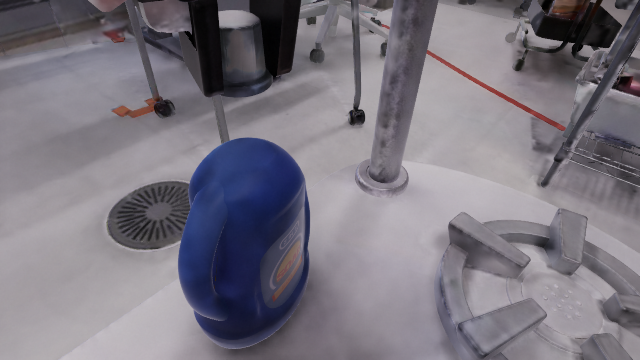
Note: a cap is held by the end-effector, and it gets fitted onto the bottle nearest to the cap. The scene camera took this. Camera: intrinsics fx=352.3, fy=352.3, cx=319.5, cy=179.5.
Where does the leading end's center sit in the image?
(239, 81)

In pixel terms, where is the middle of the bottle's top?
(244, 153)

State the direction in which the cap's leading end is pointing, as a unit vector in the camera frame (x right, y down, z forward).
[-0.06, 0.74, 0.68]

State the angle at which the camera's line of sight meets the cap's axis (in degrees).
63

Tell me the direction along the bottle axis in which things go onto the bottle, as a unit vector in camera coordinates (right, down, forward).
[-0.05, 0.76, 0.65]

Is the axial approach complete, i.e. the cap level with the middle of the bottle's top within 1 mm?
No

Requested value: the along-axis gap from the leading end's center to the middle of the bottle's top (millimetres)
23

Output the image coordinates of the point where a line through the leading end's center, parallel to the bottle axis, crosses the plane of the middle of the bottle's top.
(244, 130)

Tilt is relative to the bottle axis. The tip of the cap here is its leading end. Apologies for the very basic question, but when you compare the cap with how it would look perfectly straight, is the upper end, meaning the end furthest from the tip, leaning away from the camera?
No

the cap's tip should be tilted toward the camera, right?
yes

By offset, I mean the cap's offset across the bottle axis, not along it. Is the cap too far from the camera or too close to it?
Too far from the camera, by 17 mm.

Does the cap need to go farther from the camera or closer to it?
Closer to the camera, by 17 mm.

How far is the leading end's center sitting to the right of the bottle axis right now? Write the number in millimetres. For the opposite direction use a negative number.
1

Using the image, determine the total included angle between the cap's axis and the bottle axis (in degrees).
2
